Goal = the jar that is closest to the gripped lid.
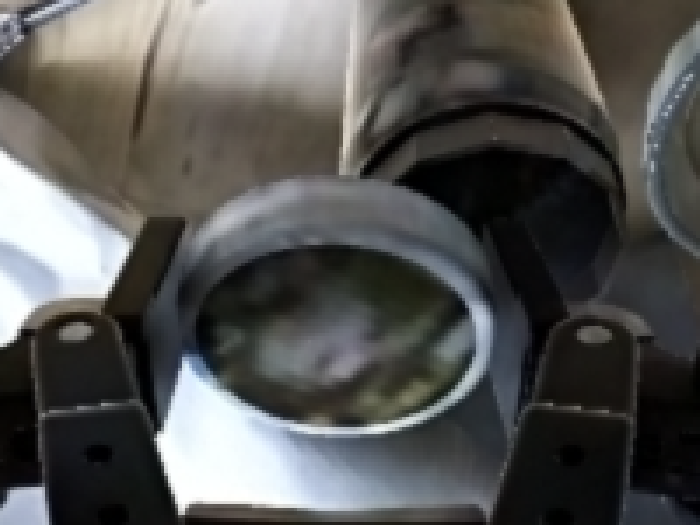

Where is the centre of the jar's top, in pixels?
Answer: (493, 255)
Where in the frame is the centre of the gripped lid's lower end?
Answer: (337, 295)
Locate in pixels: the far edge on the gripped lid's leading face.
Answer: (347, 390)
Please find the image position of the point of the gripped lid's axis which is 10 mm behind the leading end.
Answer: (335, 338)
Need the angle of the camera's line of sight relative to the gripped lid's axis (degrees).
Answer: 46
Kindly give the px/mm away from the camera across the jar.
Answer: 4.2
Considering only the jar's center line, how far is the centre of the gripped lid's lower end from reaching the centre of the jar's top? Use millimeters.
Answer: 3.4 mm
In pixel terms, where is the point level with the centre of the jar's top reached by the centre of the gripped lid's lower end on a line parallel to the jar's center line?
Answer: (338, 281)
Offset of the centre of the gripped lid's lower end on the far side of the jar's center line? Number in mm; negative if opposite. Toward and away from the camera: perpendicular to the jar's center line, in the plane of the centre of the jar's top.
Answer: 5.3
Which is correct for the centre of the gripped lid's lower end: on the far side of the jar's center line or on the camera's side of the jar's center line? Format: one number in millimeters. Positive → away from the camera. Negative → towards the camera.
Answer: 5.3
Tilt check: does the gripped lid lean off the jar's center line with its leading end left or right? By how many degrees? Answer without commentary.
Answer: 1° left
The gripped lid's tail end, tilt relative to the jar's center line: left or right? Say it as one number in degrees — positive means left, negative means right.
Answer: -1
